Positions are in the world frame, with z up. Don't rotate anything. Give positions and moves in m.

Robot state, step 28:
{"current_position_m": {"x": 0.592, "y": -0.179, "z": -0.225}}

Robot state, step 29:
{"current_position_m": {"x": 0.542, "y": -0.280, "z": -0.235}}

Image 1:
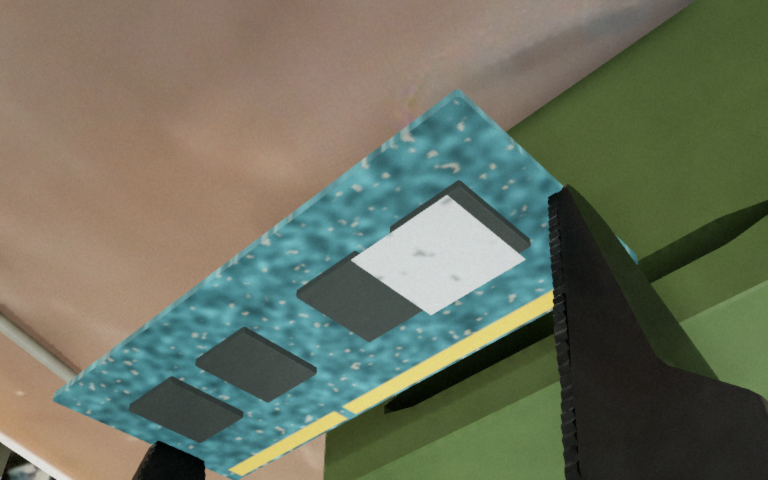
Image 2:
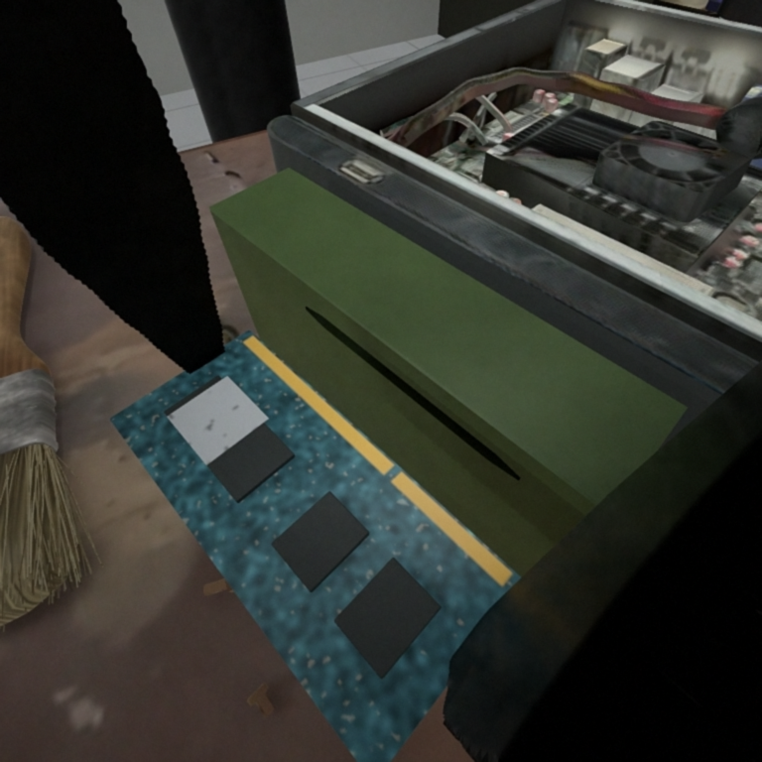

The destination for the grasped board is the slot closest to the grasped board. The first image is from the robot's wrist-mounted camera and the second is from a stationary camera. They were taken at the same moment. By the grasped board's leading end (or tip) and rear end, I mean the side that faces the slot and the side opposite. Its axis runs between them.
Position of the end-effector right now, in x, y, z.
{"x": 0.542, "y": -0.280, "z": -0.235}
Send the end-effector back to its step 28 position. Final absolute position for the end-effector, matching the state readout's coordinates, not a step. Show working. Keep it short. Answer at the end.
Now at {"x": 0.542, "y": -0.280, "z": -0.235}
Move by {"x": 0.050, "y": 0.101, "z": 0.010}
x: 0.542 + 0.050 = 0.592
y: -0.280 + 0.101 = -0.179
z: -0.235 + 0.010 = -0.225
Answer: {"x": 0.592, "y": -0.179, "z": -0.225}
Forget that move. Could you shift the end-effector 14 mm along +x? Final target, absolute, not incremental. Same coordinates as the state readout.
{"x": 0.556, "y": -0.280, "z": -0.235}
